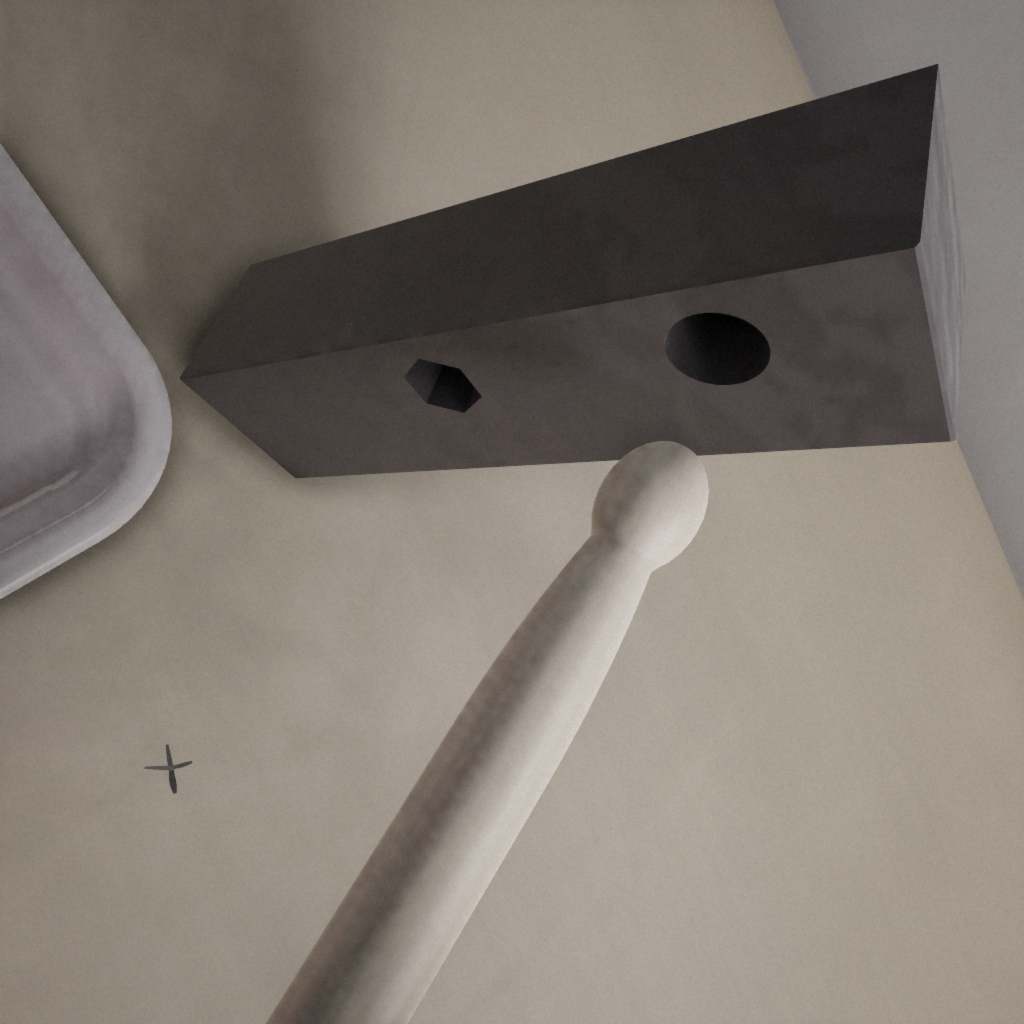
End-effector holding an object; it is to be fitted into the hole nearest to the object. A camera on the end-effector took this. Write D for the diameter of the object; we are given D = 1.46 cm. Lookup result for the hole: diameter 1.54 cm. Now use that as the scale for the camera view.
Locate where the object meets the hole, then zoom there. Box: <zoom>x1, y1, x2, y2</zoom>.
<zoom>330, 180, 910, 760</zoom>
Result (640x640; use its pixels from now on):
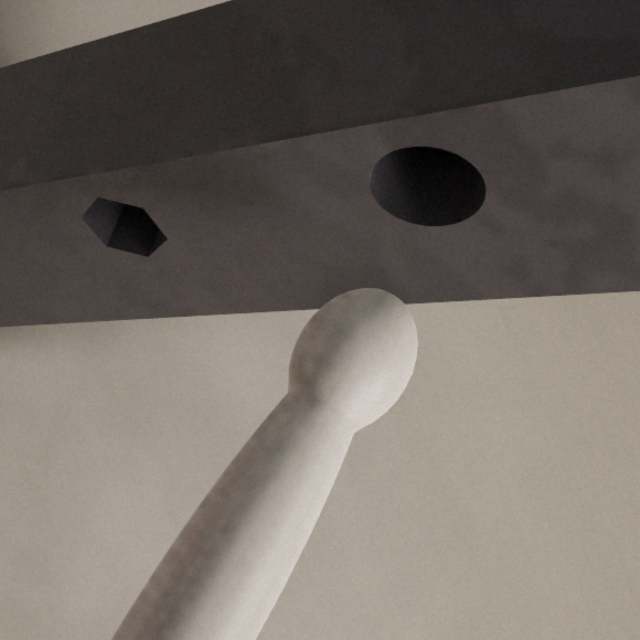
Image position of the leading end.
(390, 296)
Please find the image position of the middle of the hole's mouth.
(426, 188)
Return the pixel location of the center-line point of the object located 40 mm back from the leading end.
(226, 568)
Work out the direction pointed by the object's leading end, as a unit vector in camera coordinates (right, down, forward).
[0.53, -0.82, 0.22]
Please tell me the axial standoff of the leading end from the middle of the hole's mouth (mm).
16.6 mm
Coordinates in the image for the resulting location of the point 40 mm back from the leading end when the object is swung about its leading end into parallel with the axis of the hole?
(315, 596)
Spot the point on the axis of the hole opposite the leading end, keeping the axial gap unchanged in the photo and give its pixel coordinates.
(401, 287)
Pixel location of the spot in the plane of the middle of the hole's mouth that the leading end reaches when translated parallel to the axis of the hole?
(415, 198)
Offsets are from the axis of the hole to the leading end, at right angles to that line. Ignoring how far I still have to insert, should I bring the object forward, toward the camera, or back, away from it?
I should bring it forward.
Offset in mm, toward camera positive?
-2.5 mm
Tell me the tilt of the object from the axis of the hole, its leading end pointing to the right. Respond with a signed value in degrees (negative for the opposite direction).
15.8
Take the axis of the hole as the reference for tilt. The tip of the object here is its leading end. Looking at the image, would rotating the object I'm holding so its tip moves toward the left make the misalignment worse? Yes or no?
No
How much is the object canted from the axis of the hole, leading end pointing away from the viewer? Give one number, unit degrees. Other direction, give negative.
-11.0
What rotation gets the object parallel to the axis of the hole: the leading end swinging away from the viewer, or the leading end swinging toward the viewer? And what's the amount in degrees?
Away, 11.0°
